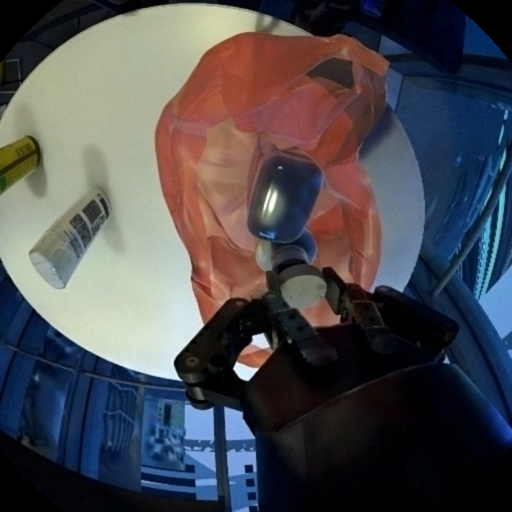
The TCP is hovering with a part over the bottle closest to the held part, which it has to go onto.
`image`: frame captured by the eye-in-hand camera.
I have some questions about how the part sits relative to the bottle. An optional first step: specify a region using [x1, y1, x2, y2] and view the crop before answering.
[250, 250, 350, 350]
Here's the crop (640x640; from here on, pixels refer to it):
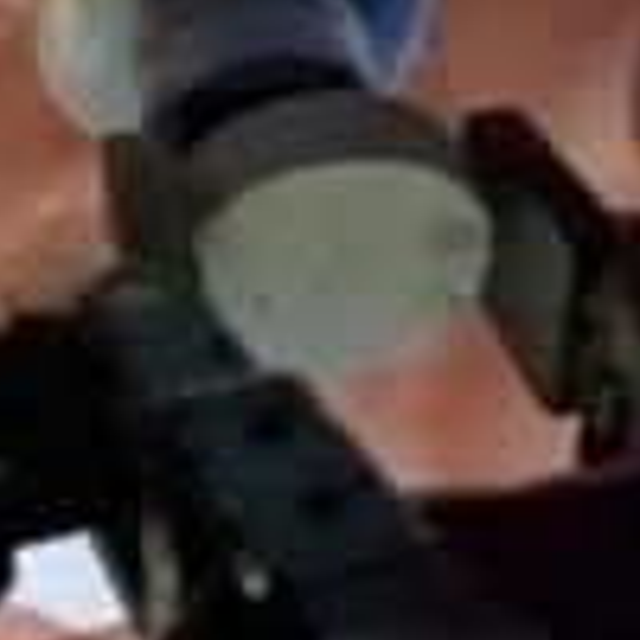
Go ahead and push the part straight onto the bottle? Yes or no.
No. Swing the part's back end 5 degrees farther from the camera, pivoting on its leading end. Move the part 3.9 mm left. Then slide it straight on.
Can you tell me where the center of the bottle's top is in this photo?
(265, 143)
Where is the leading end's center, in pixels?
(315, 214)
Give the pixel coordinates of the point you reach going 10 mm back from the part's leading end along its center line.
(331, 274)
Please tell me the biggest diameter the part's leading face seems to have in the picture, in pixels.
322
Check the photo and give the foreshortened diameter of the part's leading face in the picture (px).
220
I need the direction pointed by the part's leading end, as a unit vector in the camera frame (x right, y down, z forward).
[-0.04, -0.61, 0.79]
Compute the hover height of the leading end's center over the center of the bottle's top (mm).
12.9
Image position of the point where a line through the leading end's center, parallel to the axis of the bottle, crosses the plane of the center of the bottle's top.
(295, 138)
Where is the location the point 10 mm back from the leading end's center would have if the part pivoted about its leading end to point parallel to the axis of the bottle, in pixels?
(332, 278)
